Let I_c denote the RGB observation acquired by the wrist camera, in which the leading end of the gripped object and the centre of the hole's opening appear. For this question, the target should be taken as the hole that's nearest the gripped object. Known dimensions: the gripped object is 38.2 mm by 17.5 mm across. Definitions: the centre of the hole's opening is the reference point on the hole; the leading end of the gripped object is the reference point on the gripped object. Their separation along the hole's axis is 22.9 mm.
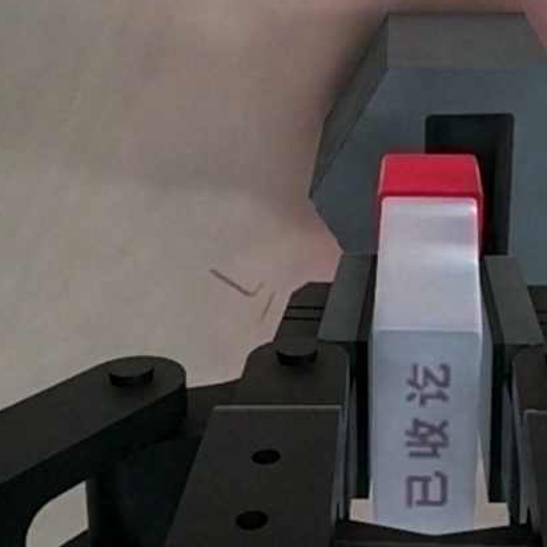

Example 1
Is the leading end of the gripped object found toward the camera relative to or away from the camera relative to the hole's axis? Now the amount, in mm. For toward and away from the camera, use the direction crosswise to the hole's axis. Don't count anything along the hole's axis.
1 mm toward

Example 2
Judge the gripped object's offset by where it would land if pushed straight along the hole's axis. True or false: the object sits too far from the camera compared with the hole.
False

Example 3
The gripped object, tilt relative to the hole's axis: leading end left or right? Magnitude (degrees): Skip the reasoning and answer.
1.4 degrees right

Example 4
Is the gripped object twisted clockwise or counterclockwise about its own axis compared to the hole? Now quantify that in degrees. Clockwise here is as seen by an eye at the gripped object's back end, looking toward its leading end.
0.5 degrees clockwise

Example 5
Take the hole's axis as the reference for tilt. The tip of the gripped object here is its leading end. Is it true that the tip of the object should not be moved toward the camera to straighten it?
No

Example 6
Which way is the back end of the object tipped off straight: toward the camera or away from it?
The back end is tipped toward the camera.
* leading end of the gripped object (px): (427, 247)
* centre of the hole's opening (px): (467, 199)
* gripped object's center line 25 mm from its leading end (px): (427, 307)
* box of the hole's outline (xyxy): [422, 113, 514, 281]
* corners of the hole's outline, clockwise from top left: (425, 113), (514, 113), (506, 281), (422, 280)
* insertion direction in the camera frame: [0.01, -0.34, 0.94]
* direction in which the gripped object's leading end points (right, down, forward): [0.05, -0.28, 0.96]
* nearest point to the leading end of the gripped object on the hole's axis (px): (476, 248)
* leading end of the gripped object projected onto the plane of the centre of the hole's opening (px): (423, 199)
